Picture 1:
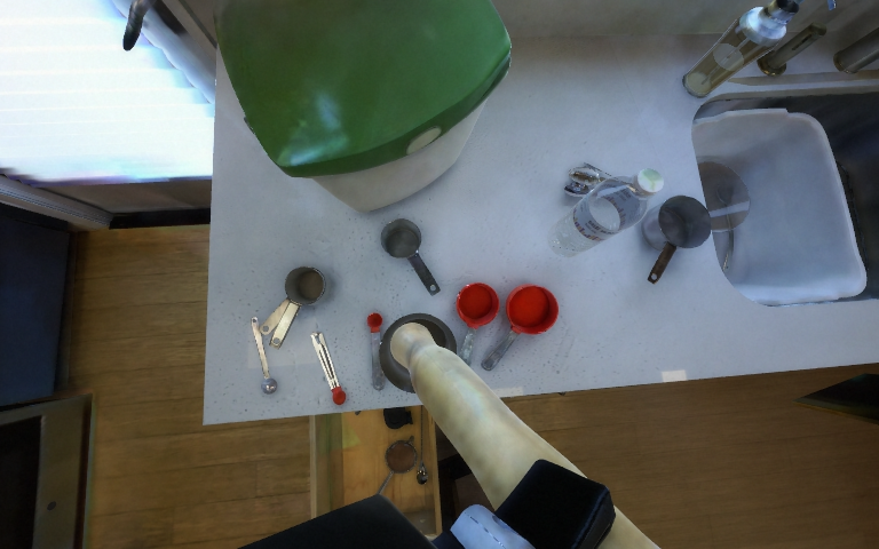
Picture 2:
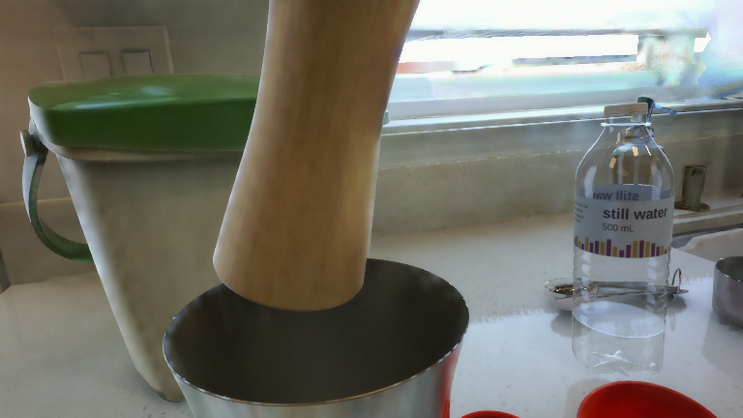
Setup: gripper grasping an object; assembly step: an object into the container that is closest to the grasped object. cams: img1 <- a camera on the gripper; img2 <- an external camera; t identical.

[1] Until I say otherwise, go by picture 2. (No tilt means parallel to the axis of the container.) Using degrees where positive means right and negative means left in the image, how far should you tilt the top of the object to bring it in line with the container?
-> -14°

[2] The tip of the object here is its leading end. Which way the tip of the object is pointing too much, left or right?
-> It points too much to the left.

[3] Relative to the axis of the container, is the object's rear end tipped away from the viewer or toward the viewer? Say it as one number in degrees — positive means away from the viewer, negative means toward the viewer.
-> -9

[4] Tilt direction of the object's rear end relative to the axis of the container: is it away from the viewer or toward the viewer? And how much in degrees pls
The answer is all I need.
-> Toward, 9°

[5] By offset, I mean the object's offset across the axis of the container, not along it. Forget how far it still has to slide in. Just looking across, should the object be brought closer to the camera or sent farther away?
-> closer

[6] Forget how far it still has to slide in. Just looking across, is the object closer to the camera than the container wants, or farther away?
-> farther away

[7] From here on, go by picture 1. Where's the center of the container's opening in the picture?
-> [418, 352]

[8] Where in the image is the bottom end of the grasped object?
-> [411, 343]

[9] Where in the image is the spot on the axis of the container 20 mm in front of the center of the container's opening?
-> [418, 354]

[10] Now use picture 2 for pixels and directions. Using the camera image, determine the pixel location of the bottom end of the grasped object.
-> [290, 270]

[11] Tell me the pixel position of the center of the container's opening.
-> [320, 311]

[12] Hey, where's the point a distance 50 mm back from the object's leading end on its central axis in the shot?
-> [323, 96]

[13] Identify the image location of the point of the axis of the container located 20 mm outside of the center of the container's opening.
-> [314, 242]

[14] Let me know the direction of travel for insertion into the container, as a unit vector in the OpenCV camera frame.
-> [0.05, 0.97, 0.25]

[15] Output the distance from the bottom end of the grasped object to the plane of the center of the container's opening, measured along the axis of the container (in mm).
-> 9.3 mm

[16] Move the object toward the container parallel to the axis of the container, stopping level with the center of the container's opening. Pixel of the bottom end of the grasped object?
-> [293, 300]

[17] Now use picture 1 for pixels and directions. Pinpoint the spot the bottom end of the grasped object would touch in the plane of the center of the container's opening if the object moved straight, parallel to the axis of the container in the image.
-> [411, 343]

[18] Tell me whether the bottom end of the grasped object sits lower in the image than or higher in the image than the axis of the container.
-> Higher

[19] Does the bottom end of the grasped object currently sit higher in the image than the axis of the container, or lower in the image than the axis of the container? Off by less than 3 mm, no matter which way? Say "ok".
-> Higher
